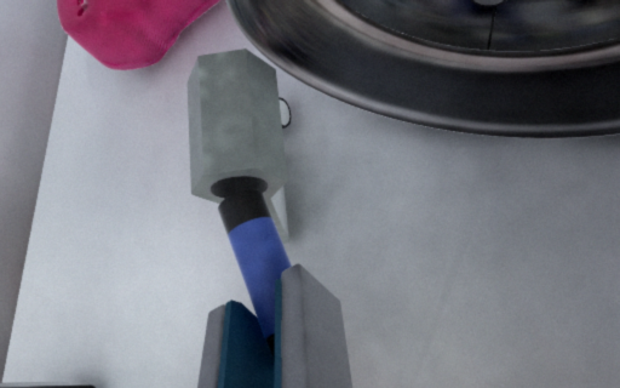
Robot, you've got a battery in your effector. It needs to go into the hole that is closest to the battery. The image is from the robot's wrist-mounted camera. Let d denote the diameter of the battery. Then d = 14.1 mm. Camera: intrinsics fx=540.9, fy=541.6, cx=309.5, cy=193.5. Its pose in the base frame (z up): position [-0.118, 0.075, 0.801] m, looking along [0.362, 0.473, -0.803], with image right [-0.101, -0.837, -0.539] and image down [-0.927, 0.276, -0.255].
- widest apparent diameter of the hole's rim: 58 px
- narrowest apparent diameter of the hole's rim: 23 px
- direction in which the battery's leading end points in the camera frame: [-0.38, -0.86, 0.33]

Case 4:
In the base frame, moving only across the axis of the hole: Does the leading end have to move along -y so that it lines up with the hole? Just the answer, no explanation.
no

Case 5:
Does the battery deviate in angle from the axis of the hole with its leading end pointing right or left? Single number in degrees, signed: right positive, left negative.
-16
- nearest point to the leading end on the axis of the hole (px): (240, 199)

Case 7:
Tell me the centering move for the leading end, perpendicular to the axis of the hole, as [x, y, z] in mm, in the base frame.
[0.0, 1.3, -2.5]
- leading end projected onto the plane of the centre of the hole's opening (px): (237, 184)

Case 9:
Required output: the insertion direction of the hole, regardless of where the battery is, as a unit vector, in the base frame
[1.00, 0.02, 0.00]
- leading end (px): (238, 196)
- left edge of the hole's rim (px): (210, 190)
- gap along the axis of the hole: 0.38 cm
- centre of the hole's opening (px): (239, 188)

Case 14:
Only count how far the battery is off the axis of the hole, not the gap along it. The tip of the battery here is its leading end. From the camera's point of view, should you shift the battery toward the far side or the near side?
The far side

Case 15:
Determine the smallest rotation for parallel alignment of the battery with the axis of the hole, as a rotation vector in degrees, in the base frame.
[0, 9, -13]
